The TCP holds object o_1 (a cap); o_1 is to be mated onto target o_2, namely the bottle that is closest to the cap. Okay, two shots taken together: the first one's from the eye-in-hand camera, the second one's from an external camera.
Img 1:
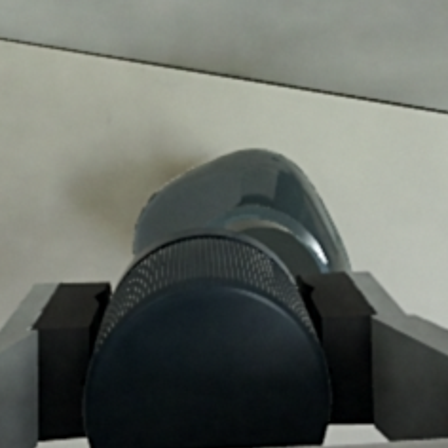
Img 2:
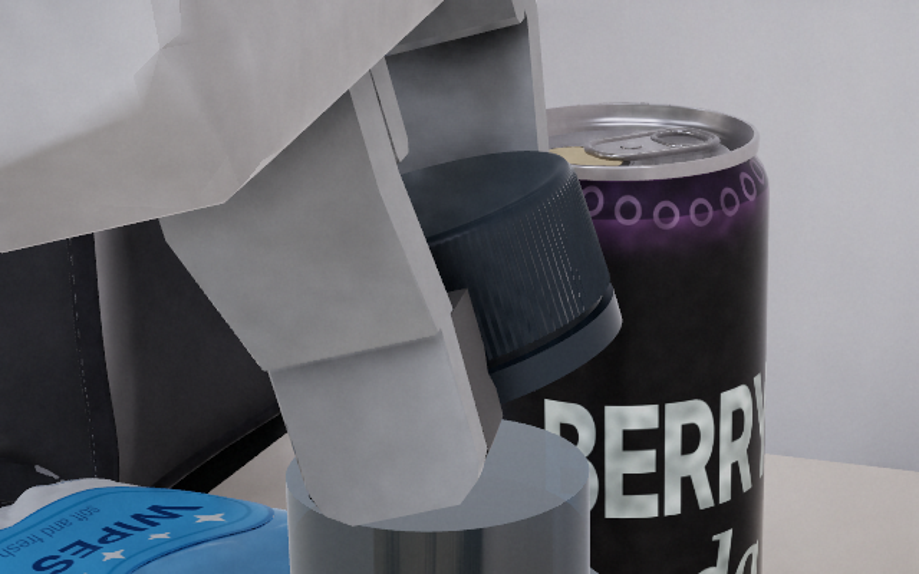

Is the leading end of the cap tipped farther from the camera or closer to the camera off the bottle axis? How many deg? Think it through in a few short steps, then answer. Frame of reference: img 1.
If it were straight, the cap would be seen about 18° from end-on
It's seen about 33° from end-on
Its rear end leans 33 - 18 = 15° farther from the camera, so its leading end points closer to the camera
Answer: 15° closer

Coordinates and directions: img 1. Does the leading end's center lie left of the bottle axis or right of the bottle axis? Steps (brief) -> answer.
Leading end at (205, 326), bottle at (265, 308)
Gap along the axis ≈ 7.3 mm
Pushed straight on, it lands at (204, 313)
Its miss has a component of 60.2 px left
Scale that way ≈ 4.67 px/mm
Offset = 60.2 / 4.67 = 12.9 mm
Answer: Left
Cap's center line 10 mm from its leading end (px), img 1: (207, 364)
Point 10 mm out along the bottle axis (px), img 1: (273, 325)
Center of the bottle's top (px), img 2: (437, 469)
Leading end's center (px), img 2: (453, 364)
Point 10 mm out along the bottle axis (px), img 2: (434, 381)
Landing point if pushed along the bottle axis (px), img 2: (455, 425)
